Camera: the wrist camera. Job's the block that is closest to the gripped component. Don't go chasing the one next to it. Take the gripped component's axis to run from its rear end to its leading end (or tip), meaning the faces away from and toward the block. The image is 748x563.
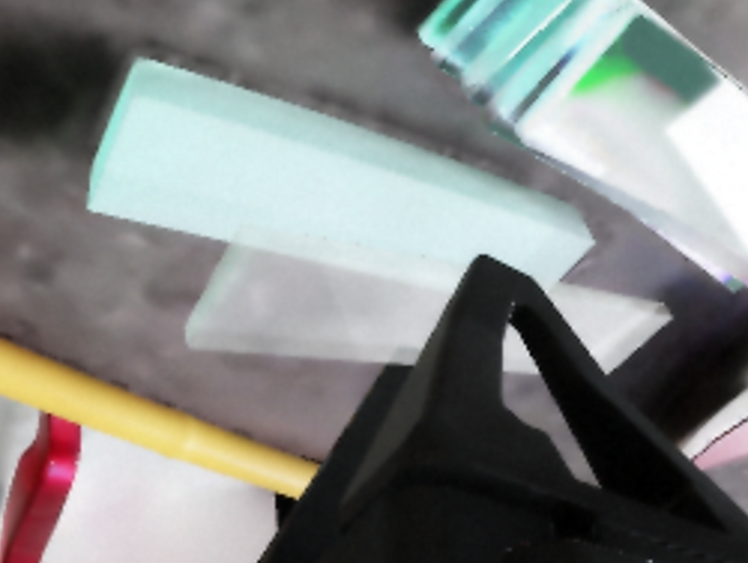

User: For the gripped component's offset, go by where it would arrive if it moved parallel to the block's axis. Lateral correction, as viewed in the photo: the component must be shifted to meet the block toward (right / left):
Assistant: Left
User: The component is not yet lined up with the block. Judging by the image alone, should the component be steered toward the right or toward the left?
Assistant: Toward the left
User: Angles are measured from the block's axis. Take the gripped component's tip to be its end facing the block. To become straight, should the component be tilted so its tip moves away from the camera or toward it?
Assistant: It should be tilted so its tip moves away from the camera.
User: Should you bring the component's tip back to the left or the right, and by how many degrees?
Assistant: The right, 4°
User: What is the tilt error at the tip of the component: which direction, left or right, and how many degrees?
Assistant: Left, 4°
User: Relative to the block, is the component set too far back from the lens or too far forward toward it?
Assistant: Too far back from the lens, 10 mm.
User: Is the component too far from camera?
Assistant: Yes
